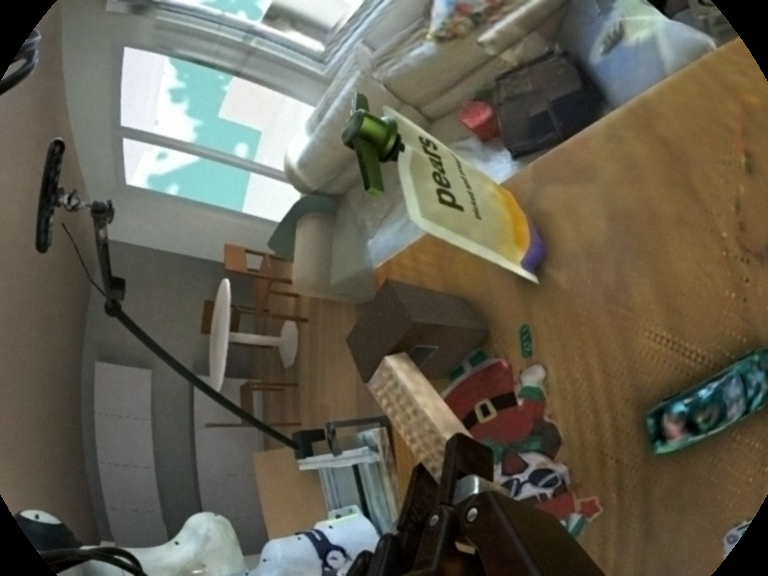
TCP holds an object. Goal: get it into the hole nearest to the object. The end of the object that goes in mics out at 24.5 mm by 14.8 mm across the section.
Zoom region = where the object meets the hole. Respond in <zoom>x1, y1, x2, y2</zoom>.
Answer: <zoom>280, 330, 460, 510</zoom>
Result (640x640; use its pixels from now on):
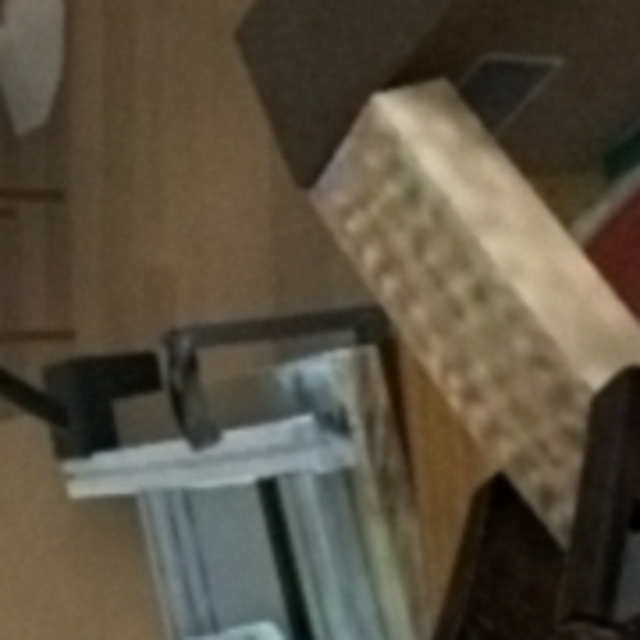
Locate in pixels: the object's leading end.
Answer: [374, 137]
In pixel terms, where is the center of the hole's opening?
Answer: [474, 115]
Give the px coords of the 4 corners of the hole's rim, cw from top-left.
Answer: [483, 59], [558, 63], [466, 163], [390, 165]
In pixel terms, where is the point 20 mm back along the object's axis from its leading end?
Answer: [451, 243]
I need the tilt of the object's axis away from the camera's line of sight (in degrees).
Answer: 68
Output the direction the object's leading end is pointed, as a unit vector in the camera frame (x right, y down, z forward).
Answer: [-0.53, -0.63, 0.57]
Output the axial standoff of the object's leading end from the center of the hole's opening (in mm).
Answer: 3.3
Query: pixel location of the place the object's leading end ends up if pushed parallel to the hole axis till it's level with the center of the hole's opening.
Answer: [366, 120]
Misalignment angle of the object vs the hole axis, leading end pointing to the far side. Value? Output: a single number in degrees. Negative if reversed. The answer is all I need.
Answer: -6
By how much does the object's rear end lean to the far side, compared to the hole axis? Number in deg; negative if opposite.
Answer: +6
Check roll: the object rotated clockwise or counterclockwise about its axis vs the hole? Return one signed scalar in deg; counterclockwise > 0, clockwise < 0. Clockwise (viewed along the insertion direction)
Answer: +6
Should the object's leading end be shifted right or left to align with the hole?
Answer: right
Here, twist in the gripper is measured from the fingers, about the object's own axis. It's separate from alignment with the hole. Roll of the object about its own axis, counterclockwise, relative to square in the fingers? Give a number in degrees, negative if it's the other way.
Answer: +5
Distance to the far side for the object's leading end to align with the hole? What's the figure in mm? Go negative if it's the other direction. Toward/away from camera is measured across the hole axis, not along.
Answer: +15.3
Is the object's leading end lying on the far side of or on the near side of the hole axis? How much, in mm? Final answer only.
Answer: 15.3 mm to the near side
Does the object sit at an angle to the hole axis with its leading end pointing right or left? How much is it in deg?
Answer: 9° left
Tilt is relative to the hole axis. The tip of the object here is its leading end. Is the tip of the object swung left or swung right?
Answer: It's swung left.
